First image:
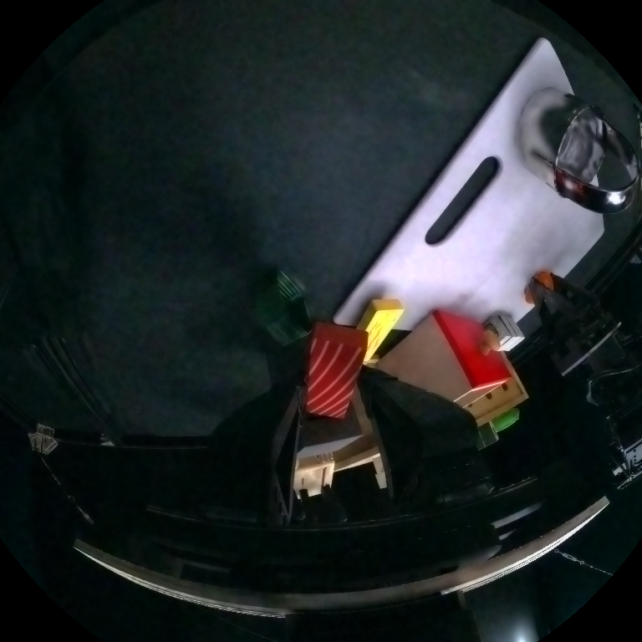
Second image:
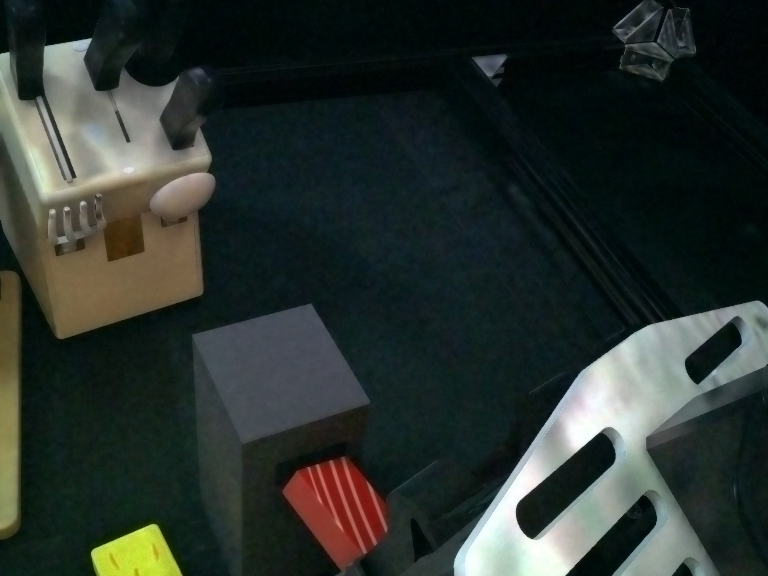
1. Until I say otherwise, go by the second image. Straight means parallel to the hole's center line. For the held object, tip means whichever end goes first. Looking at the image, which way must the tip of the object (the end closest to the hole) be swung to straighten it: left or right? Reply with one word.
right
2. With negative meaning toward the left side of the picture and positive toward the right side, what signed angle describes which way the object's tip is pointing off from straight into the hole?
-10°
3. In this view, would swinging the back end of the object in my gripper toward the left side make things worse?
No
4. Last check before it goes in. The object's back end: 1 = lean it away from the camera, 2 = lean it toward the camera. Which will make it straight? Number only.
2
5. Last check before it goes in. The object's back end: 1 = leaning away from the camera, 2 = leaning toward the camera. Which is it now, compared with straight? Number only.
1
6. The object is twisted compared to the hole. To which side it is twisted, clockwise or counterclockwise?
Clockwise
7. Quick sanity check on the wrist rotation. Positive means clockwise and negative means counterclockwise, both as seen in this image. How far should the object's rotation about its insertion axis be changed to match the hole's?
-27°
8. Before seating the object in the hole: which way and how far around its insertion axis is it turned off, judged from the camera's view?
clockwise 27°
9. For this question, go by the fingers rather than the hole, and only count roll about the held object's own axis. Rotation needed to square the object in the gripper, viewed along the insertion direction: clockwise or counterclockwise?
Counterclockwise
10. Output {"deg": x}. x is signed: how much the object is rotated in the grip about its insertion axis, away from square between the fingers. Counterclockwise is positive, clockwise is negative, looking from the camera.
{"deg": -13}
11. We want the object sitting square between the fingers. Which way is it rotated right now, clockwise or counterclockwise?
Right now it's rotated clockwise, by 13°.
